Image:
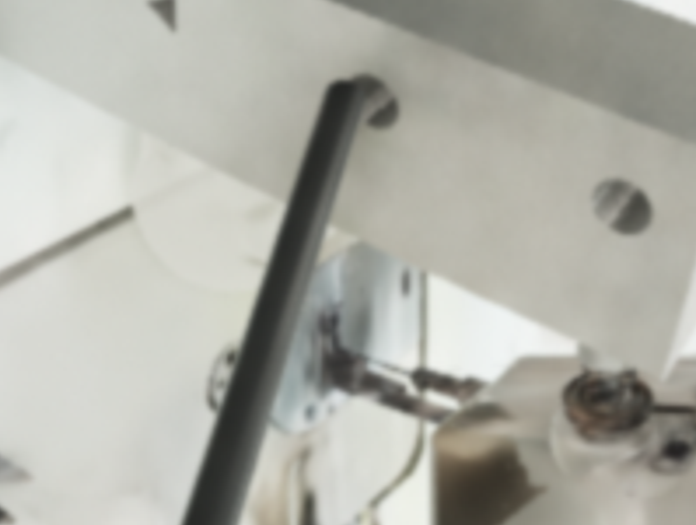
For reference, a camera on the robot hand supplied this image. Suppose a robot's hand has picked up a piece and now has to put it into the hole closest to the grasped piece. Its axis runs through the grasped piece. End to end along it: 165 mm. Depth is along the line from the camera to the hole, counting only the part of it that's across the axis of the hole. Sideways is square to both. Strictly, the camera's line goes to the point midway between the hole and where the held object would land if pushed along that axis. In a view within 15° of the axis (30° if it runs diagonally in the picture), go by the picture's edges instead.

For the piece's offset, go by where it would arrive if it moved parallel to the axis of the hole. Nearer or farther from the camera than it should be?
farther
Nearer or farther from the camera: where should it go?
nearer
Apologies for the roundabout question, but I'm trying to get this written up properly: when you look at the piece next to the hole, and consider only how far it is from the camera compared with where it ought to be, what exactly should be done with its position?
Move it closer to the camera
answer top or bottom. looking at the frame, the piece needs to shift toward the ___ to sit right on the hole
bottom
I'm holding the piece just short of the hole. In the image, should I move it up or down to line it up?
down
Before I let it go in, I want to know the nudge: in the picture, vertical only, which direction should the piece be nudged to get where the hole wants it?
Down
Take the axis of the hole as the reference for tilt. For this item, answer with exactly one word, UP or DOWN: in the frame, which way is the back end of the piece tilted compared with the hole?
DOWN
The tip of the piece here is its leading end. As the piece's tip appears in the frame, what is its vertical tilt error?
Tip tilted up
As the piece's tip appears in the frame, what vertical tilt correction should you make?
Tip tilted down
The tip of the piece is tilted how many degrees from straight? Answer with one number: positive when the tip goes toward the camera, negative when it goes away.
-10°
